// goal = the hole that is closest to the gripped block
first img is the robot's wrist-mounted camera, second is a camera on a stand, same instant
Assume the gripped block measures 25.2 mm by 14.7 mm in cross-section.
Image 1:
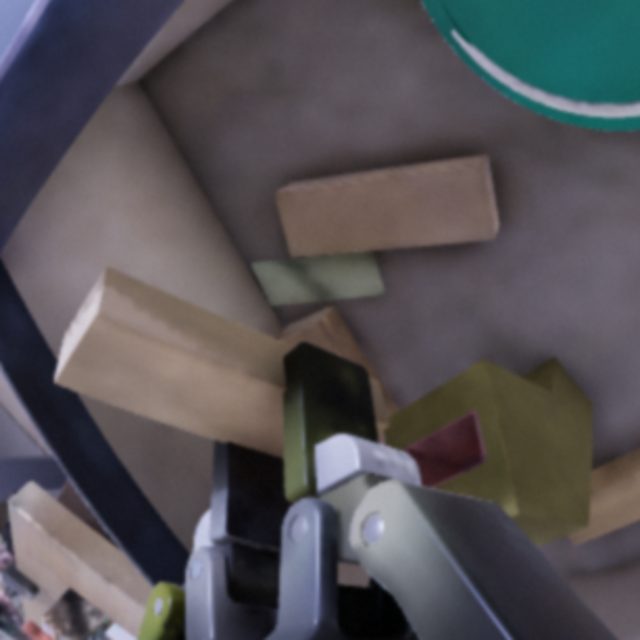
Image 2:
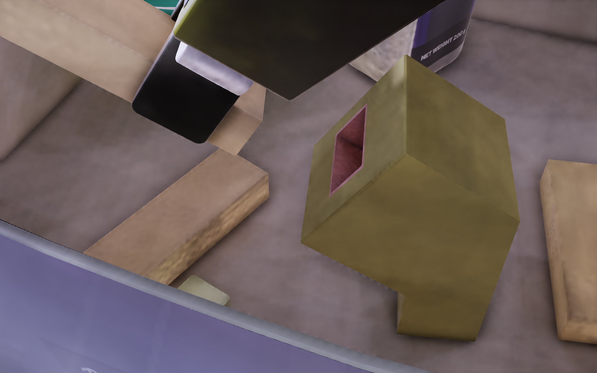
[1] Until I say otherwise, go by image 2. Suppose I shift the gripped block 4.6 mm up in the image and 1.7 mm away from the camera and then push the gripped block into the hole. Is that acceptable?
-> Not yet. Turn the gripped block 8° clockwise, as seen from its tail end. Then make that move, and guide it straight in.
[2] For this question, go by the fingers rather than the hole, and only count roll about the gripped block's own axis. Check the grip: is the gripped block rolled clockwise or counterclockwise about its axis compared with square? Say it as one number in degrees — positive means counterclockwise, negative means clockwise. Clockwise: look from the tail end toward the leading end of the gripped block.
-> 6
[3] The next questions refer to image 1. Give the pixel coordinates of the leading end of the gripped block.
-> [353, 427]
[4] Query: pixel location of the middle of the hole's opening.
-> [443, 454]
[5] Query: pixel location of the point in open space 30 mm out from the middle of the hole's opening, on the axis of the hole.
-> [369, 431]
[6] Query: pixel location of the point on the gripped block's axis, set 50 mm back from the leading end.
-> [183, 367]
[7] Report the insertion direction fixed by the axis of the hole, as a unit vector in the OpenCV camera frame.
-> [0.82, 0.41, 0.41]
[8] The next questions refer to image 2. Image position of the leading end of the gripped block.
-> [252, 112]
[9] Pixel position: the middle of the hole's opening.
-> [348, 149]
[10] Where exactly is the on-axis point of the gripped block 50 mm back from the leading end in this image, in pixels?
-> [86, 23]
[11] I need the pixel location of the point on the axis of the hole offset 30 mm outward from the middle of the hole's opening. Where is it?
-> [264, 100]
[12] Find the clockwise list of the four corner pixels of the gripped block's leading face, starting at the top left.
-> [268, 71], [263, 121], [235, 157], [243, 105]
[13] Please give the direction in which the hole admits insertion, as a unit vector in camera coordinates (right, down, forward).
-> [0.83, 0.45, 0.34]
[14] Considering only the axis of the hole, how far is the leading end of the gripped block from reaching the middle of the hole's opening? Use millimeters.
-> 31.7 mm
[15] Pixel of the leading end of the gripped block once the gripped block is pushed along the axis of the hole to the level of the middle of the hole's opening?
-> [342, 163]
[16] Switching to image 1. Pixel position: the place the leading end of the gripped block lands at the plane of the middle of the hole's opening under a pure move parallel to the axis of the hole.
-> [431, 452]
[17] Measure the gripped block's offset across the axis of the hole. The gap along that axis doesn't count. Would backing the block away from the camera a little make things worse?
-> Yes
